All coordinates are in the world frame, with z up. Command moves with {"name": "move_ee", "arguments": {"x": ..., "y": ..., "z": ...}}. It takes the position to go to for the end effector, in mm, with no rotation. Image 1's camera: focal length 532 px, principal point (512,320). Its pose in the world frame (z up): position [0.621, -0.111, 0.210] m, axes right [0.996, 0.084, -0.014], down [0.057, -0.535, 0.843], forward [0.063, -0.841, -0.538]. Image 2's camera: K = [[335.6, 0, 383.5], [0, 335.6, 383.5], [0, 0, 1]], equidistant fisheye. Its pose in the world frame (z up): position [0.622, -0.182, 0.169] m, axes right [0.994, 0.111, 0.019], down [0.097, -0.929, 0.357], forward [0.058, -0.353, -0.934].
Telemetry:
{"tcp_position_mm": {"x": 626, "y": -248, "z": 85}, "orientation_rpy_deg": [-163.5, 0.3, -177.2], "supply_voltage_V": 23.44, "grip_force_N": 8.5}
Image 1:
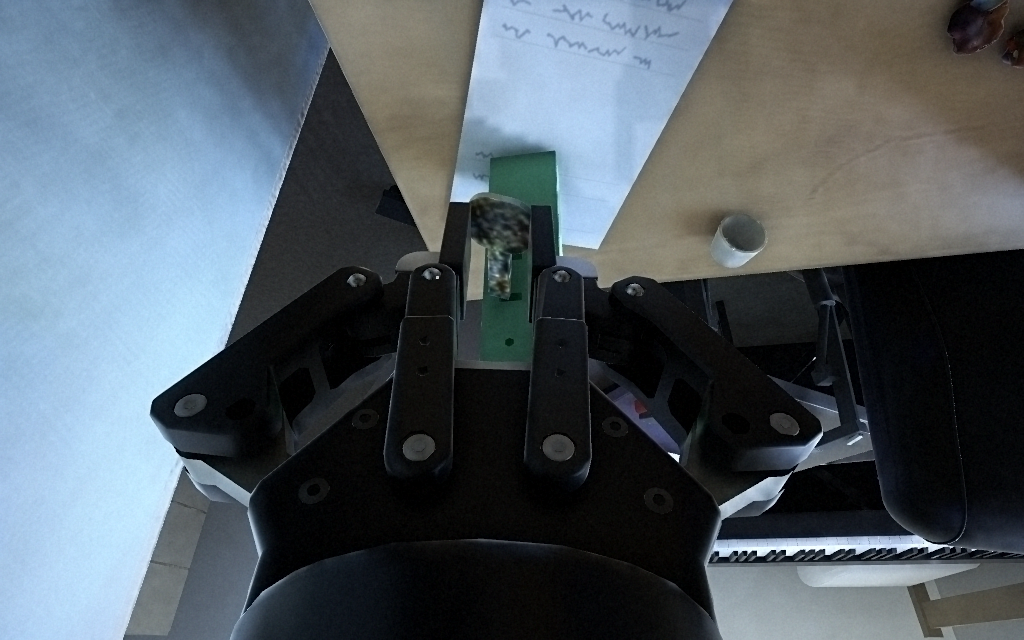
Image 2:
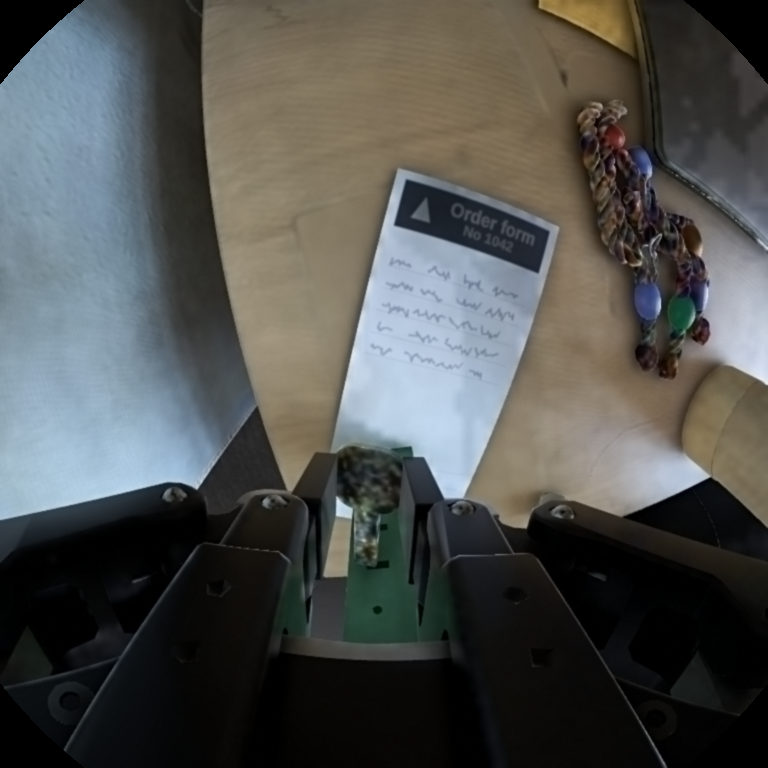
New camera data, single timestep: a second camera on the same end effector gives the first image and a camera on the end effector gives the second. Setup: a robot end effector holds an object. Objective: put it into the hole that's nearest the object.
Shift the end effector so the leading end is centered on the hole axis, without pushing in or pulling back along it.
{"name": "move_ee", "arguments": {"x": 630, "y": -247, "z": 85}}
